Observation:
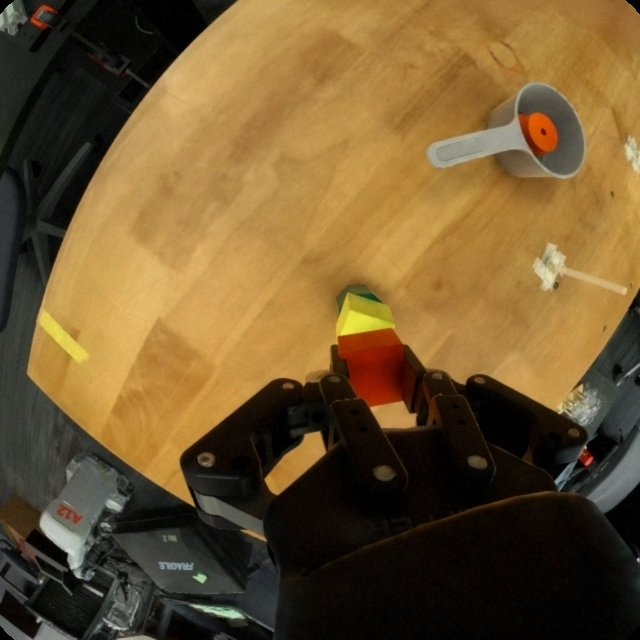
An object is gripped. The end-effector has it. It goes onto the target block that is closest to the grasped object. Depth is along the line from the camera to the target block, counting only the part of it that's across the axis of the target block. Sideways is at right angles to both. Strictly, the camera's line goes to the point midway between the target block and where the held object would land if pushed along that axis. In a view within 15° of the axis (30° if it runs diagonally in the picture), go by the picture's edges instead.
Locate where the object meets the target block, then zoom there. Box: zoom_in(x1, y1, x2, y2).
zoom_in(290, 280, 430, 420)
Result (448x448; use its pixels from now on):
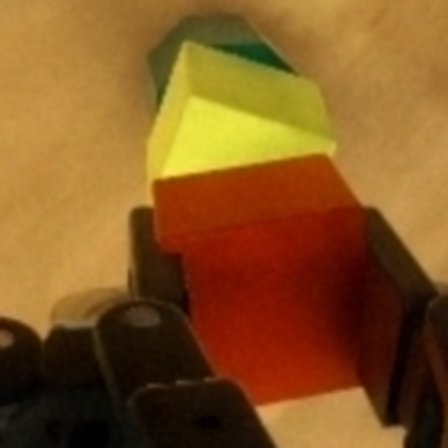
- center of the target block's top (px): [242, 178]
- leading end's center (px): [249, 245]
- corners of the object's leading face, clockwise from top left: [148, 177], [329, 149], [341, 307], [171, 336]
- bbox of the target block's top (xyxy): [144, 93, 339, 257]
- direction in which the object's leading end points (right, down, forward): [-0.02, -0.28, 0.96]
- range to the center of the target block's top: 20.7 cm
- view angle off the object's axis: 25°
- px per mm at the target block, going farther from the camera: 4.4
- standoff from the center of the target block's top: 32 mm
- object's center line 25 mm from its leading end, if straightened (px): [275, 309]

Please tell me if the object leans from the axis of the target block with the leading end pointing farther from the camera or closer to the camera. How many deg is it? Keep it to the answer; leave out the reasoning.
farther, 1°

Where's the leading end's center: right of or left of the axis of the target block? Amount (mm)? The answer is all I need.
left, 4 mm

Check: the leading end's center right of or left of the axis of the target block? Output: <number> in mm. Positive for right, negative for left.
-4

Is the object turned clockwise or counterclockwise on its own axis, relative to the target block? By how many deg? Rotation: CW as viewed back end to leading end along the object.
counterclockwise, 27°

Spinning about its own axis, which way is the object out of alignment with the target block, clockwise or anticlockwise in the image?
It's out anticlockwise.

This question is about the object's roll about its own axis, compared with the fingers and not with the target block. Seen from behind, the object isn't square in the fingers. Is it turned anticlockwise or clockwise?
anticlockwise

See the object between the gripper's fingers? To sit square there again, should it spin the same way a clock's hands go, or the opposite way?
It should spin the same way as a clock's hands, by 9°.
